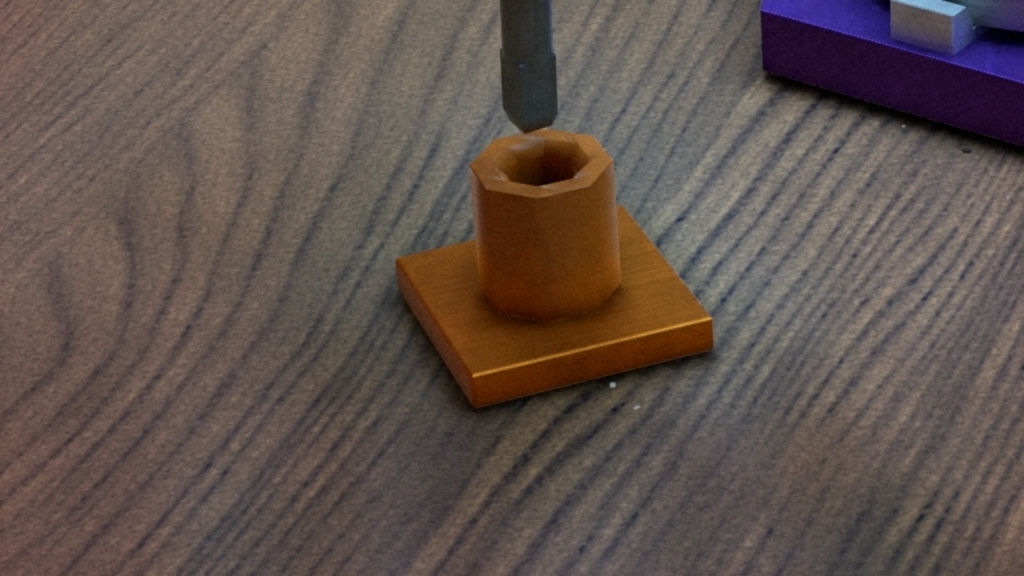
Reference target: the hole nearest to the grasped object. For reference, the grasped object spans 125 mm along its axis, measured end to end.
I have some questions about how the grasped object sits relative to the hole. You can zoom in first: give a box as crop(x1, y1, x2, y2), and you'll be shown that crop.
crop(390, 0, 700, 310)
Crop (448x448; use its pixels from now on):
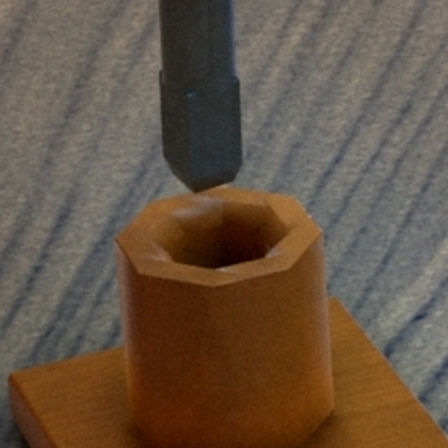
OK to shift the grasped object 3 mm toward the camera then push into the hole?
Not yet. That move goes the wrong way. Swing the grasped object's upper end 3° away from the camera, pivoting on its bottom. Shift the grasped object 3 mm away from the camera. Then slide it straight in.
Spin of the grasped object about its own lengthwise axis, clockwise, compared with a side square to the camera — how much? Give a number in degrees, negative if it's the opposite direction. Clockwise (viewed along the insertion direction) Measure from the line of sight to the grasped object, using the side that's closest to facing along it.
-28
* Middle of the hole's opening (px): (218, 234)
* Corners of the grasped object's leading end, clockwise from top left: (167, 174), (213, 159), (239, 183), (193, 198)
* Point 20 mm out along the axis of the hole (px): (208, 101)
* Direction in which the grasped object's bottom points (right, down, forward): [0.04, 0.83, 0.56]
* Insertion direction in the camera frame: [0.07, 0.86, 0.51]
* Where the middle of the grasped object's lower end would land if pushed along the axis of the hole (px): (209, 246)
